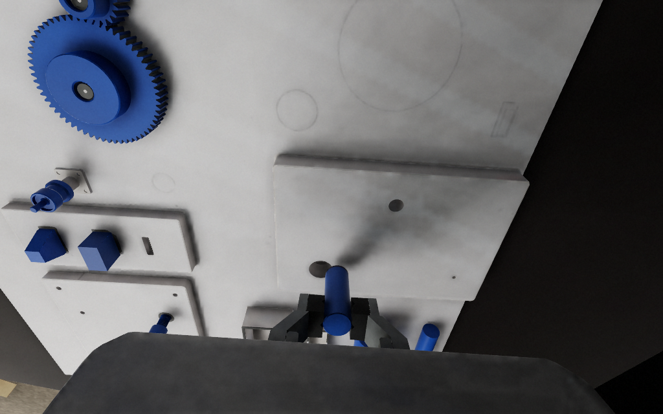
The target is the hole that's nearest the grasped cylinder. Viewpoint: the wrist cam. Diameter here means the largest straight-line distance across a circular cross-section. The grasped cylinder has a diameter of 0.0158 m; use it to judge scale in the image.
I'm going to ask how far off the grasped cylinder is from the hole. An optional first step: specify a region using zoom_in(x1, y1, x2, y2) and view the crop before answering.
zoom_in(230, 230, 380, 380)
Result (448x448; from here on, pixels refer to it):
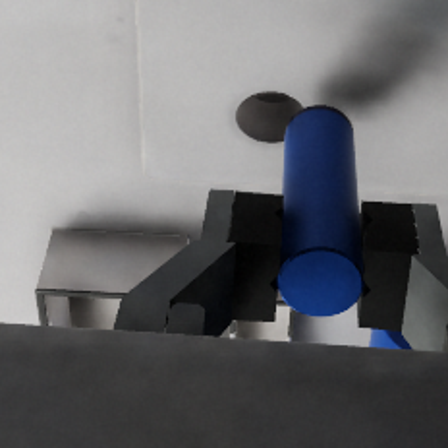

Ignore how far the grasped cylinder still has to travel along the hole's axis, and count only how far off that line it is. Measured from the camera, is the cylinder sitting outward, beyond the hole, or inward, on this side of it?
Inward

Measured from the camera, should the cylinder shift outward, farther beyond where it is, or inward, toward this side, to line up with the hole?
Outward

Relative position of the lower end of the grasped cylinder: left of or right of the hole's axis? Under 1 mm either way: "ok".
Right

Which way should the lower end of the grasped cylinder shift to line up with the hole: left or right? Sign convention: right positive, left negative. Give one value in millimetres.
-11.3

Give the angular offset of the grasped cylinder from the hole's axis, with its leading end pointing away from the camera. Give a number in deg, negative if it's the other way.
13

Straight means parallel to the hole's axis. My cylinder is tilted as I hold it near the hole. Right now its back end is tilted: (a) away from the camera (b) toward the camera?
b

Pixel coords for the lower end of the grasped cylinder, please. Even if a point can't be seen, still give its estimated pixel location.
(319, 133)

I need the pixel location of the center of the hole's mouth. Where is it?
(271, 118)

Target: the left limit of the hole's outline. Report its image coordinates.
(235, 117)

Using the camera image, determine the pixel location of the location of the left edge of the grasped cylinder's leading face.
(284, 132)

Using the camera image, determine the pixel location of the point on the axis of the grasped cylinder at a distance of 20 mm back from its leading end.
(319, 186)

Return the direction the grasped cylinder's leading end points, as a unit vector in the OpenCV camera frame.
[0.01, -0.35, 0.94]

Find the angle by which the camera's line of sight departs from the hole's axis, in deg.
45

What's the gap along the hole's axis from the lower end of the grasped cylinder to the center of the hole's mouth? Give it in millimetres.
8.4 mm

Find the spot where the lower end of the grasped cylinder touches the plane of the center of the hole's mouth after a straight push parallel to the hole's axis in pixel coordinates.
(319, 107)

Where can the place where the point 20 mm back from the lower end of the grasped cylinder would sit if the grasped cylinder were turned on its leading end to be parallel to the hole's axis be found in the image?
(319, 203)
